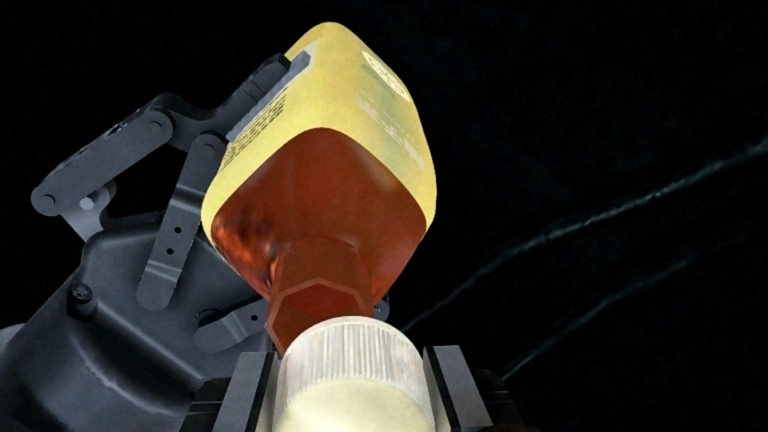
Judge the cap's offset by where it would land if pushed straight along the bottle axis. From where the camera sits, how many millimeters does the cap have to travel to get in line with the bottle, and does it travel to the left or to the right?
7.2 mm, to the left
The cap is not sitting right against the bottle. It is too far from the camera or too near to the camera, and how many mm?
Too far from the camera, by 3.3 mm.
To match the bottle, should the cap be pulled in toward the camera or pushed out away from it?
Pulled in
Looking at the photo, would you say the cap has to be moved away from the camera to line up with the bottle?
No
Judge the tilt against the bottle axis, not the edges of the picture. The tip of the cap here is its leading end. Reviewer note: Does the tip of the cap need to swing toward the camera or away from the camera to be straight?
The tip needs to swing 7° toward the camera.
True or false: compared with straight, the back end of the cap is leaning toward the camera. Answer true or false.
true
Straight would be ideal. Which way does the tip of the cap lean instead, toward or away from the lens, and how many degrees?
Away from the lens, 7°
